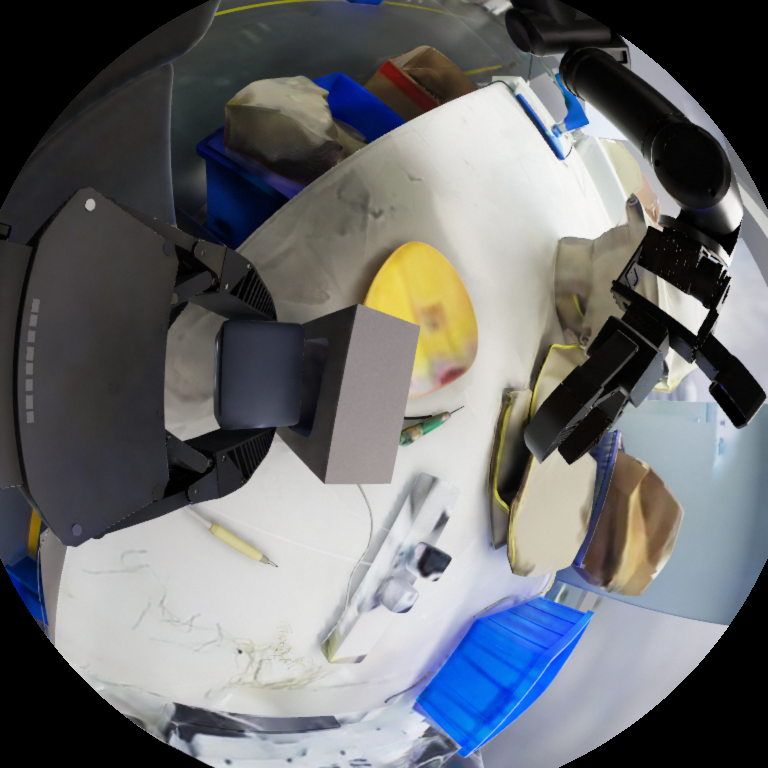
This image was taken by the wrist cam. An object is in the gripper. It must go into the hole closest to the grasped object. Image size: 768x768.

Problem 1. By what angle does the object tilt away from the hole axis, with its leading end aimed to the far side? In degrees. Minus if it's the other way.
4
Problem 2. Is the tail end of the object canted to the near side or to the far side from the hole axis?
Near side
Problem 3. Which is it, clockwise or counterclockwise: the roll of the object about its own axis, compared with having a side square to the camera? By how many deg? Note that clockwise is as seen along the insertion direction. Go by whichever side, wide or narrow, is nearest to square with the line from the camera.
4° clockwise
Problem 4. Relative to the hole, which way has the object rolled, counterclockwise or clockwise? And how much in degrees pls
1° clockwise
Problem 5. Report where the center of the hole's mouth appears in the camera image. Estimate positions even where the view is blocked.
x=304, y=386
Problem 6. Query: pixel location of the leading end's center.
x=289, y=374
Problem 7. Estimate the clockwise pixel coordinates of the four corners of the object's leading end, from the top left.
x=280, y=329, x=307, y=322, x=302, y=431, x=277, y=413
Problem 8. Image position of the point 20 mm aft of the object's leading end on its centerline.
x=259, y=373
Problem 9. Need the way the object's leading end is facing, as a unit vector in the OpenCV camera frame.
[0.80, 0.01, 0.60]
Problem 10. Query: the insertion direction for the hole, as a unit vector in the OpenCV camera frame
[0.82, 0.17, 0.55]
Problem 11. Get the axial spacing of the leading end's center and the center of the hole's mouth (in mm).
12
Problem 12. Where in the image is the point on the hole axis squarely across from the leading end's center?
x=287, y=382
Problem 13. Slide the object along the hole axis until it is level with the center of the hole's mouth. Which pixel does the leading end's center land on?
x=306, y=377
